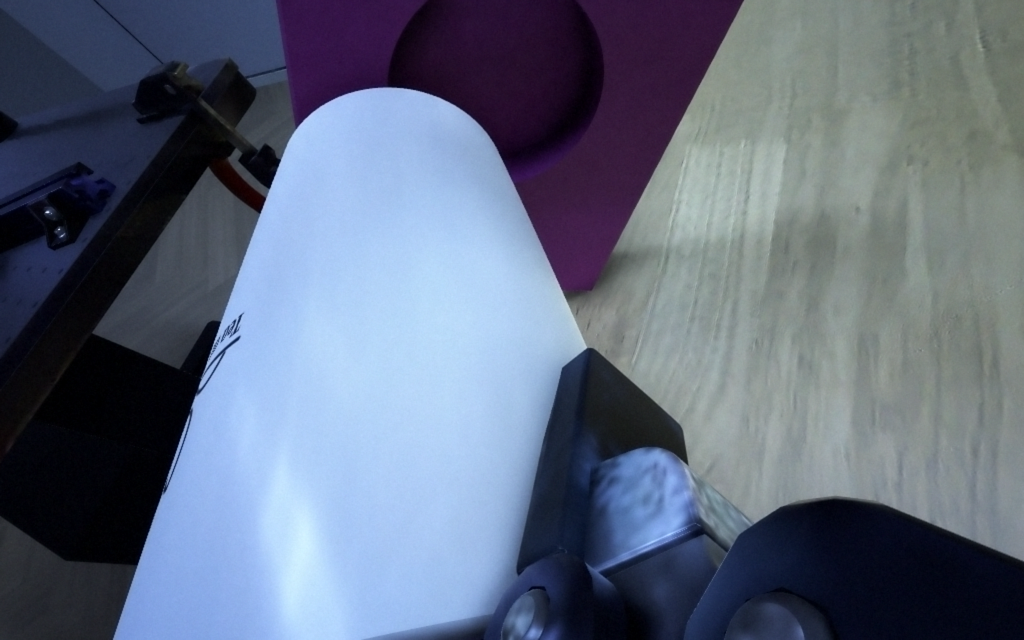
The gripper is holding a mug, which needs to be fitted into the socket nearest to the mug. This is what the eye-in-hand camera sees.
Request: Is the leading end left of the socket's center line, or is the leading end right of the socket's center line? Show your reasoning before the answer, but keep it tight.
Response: Leading end at [400, 190], socket at [498, 98]
Gap along the axis ≈ 23.3 mm
Pushed straight in, it lands at [397, 147]
Its miss has a component of 108.6 px left
Scale that way ≈ 2.93 px/mm
Offset = 108.6 / 2.93 = 37.1 mm
Answer: left
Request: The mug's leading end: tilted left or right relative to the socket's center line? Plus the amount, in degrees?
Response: 0 degrees
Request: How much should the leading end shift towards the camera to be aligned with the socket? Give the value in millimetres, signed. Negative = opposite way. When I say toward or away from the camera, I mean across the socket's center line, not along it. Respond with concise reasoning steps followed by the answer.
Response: Leading end at [400, 190], socket at [498, 98]
Gap along the axis ≈ 23.3 mm
Pushed straight in, it lands at [397, 147]
Its miss has a component of 33.2 px farther from the camera
Scale that way ≈ 2.71 px/mm
Offset = 33.2 / 2.71 = 12.3 mm
Answer: 12.3
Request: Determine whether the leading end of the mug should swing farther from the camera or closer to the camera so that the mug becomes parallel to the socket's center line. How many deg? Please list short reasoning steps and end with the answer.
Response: If it were straight, the mug would be seen about 38° from end-on
It's seen about 36° from end-on
Its rear end leans 38 - 36 = 2° closer to the camera, so its leading end points farther from the camera
Answer: 2 degrees closer
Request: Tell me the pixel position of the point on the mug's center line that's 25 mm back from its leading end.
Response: [402, 242]
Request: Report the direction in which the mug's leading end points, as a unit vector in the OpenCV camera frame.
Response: [-0.17, -0.77, 0.61]
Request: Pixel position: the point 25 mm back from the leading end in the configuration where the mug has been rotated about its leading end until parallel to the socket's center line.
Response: [404, 245]
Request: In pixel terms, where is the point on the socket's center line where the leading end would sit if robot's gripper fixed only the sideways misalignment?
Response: [511, 139]
